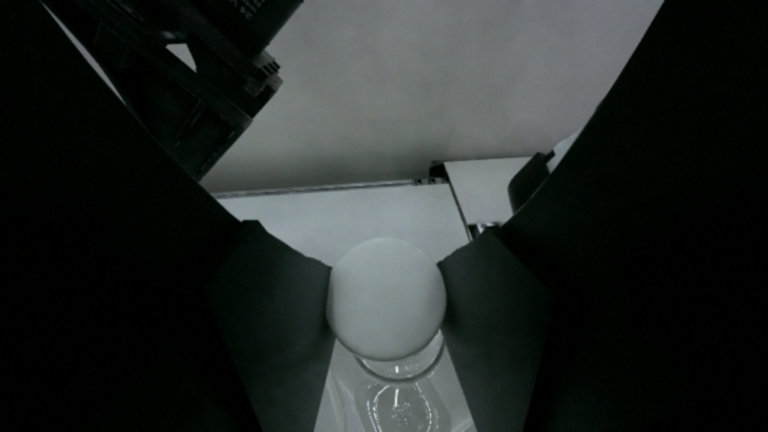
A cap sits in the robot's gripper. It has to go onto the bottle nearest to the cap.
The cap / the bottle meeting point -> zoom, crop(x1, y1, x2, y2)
crop(290, 210, 490, 410)
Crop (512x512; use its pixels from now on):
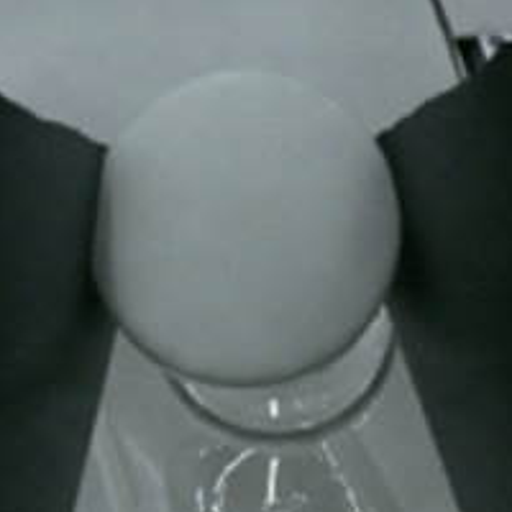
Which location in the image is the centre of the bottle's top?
(271, 265)
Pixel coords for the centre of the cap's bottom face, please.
(244, 232)
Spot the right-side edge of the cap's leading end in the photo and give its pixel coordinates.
(385, 221)
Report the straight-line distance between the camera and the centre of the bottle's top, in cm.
10.3 cm
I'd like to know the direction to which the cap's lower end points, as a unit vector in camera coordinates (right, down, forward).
[0.02, 0.55, 0.83]
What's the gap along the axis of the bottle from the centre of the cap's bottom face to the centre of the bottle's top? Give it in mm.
10.7 mm
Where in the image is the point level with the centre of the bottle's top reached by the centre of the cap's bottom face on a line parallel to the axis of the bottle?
(248, 266)
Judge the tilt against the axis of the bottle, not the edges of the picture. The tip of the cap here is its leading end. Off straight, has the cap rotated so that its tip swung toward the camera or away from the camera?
Away from the camera
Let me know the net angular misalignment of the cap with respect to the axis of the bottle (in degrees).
12.0
